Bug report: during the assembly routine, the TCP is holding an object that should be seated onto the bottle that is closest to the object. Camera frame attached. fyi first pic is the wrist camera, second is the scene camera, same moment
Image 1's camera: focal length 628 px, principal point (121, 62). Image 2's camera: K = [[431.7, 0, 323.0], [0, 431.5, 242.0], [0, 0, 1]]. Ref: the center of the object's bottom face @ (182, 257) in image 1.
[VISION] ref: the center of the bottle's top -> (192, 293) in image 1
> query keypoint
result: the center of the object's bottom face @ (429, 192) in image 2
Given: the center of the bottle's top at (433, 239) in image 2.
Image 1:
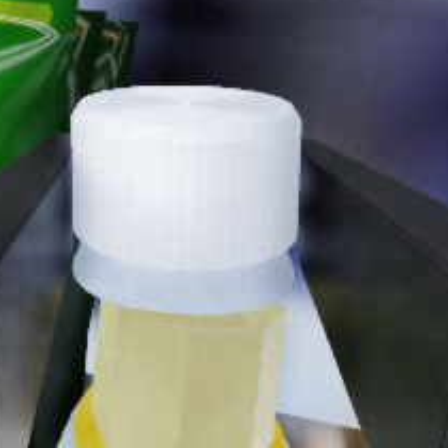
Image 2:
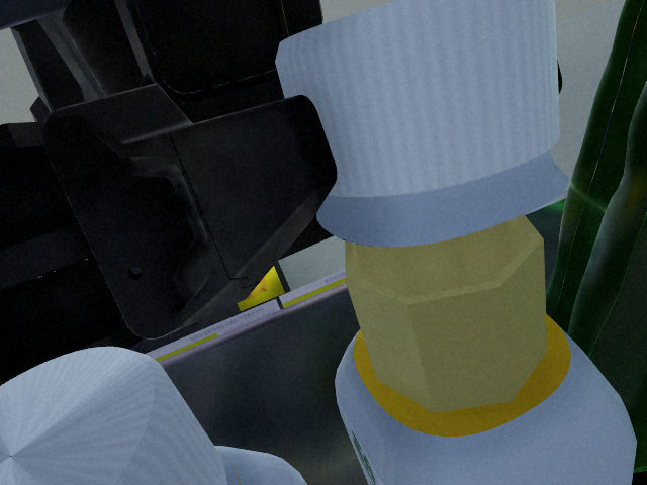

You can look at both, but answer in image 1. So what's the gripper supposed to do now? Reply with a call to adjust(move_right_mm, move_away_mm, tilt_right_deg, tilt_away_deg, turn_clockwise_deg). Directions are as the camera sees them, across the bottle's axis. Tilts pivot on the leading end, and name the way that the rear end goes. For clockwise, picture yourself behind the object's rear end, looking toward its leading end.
adjust(2.3, 2.7, 4, 7, 0)
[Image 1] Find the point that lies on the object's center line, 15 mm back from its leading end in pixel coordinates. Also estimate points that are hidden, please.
(183, 170)
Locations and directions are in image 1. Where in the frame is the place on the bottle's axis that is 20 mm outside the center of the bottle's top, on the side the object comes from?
(203, 176)
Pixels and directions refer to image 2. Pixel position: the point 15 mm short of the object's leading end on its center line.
(414, 96)
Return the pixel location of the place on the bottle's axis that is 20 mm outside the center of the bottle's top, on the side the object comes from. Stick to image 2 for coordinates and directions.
(411, 118)
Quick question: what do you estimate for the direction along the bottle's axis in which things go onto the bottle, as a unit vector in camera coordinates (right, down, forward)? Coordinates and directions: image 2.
[0.27, 0.83, 0.49]
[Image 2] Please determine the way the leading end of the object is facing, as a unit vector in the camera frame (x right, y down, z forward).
[0.24, 0.90, 0.37]
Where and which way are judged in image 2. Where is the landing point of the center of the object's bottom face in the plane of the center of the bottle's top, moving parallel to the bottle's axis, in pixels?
(435, 228)
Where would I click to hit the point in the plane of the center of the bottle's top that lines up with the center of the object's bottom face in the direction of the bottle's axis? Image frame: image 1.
(178, 296)
